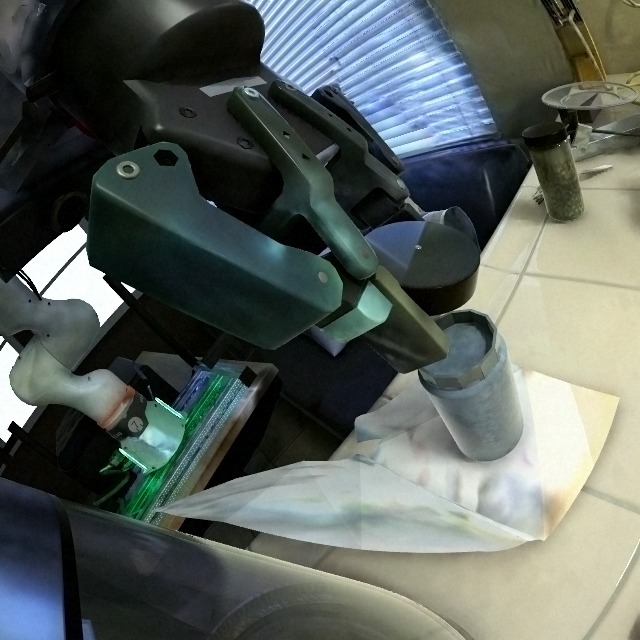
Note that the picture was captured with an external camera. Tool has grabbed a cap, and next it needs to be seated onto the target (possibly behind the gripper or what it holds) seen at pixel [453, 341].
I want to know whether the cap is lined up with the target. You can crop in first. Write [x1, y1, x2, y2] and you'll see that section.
[310, 200, 560, 450]
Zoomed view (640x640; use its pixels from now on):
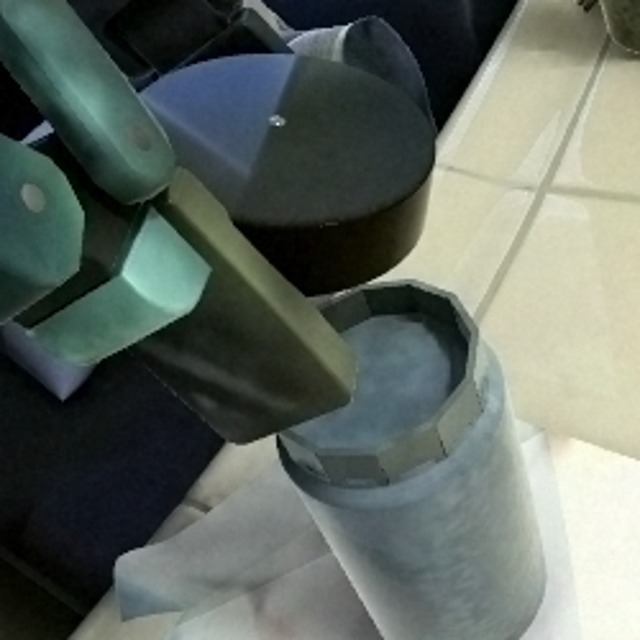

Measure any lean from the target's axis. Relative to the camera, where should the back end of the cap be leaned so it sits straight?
Away from the camera

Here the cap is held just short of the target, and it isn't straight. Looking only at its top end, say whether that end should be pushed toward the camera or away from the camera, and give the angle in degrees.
Away from the camera, 7°

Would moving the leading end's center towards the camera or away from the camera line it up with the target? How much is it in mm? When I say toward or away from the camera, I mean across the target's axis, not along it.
3 mm towards

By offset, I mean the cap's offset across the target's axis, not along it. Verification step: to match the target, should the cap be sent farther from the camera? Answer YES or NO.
NO

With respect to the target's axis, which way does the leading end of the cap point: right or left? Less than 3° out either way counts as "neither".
Left

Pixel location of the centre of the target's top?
(368, 361)

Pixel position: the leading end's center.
(274, 195)

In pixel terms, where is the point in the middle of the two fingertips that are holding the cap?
(329, 297)

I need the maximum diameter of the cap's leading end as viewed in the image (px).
303

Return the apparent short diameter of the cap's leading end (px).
182

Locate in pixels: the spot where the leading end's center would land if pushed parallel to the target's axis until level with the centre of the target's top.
(352, 355)

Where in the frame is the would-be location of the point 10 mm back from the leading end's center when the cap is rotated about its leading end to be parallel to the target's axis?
(246, 141)

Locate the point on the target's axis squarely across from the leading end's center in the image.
(292, 199)
